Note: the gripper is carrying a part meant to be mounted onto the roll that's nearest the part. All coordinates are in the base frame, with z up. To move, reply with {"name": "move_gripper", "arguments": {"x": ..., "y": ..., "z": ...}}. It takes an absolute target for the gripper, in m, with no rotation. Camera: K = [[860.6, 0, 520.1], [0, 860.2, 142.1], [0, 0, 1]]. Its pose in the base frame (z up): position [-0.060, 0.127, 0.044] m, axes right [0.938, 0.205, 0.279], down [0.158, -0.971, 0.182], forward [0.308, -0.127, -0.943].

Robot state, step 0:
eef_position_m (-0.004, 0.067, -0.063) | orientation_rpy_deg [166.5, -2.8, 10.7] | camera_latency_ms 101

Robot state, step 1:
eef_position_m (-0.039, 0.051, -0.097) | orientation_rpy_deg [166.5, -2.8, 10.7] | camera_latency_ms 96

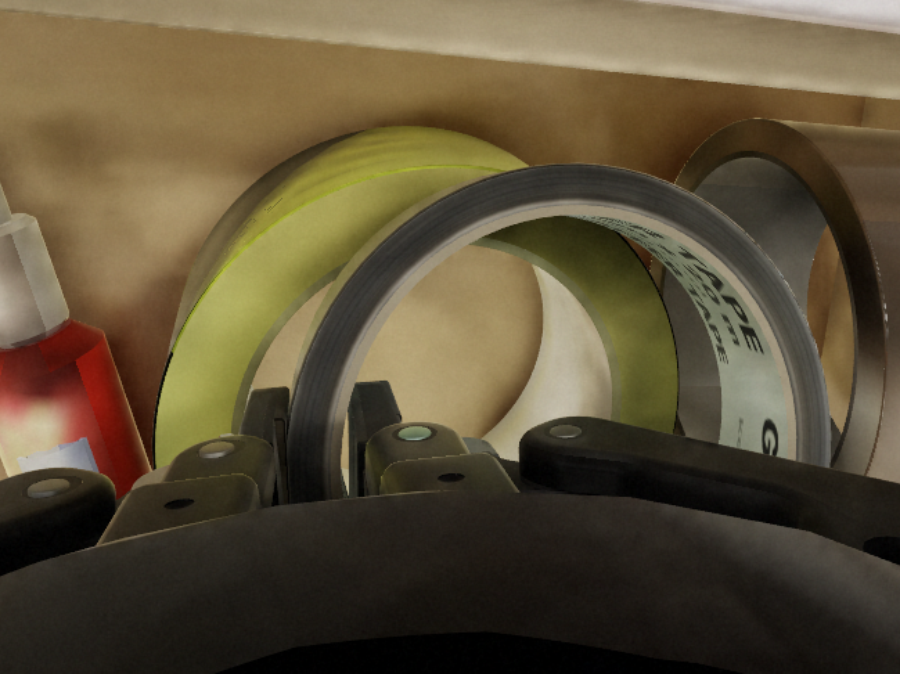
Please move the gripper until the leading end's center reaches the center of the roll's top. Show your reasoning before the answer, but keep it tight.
Now at (-0.039, 0.051, -0.097)
Move by (-0.015, -0.012, -0.015)
x: -0.039 - 0.015 = -0.054
y: 0.051 - 0.012 = 0.039
z: -0.097 - 0.015 = -0.112
=> {"name": "move_gripper", "arguments": {"x": -0.054, "y": 0.039, "z": -0.112}}
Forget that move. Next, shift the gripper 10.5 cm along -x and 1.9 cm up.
{"name": "move_gripper", "arguments": {"x": -0.144, "y": 0.051, "z": -0.078}}
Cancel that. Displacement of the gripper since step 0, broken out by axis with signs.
(-0.035, -0.016, -0.034)
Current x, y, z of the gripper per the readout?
(-0.039, 0.051, -0.097)
